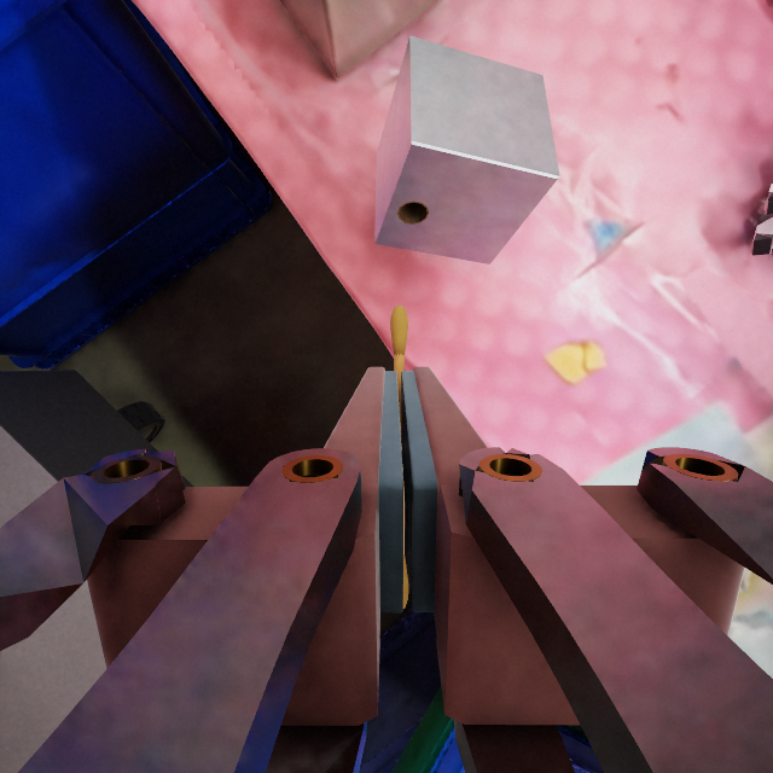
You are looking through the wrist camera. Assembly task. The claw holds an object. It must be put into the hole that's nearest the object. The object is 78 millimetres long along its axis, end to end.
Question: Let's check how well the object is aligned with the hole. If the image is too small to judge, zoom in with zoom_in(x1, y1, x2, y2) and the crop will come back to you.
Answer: zoom_in(230, 140, 540, 450)
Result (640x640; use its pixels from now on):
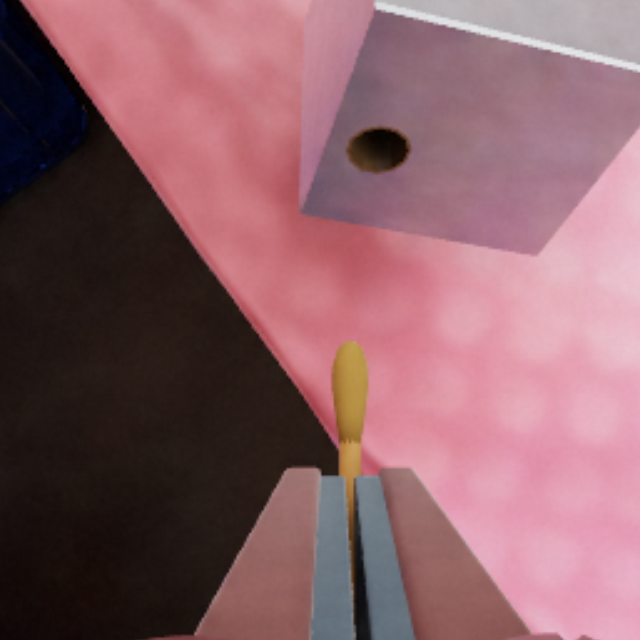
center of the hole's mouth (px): [378, 150]
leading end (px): [350, 342]
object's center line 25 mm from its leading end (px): [350, 533]
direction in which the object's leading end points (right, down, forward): [0.00, -0.99, 0.11]
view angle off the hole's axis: 47.9 deg
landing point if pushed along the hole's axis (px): [350, 136]

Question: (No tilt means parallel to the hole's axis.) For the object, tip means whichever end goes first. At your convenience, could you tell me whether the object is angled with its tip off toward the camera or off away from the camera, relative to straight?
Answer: Toward

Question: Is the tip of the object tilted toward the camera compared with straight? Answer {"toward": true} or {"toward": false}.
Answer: {"toward": true}

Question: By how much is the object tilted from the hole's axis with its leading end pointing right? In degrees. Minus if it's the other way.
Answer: +0.4

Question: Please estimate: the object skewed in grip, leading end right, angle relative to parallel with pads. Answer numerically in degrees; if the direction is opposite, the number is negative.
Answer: +0.4

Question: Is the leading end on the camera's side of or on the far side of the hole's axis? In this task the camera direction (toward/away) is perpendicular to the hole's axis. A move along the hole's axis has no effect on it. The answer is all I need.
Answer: camera's side
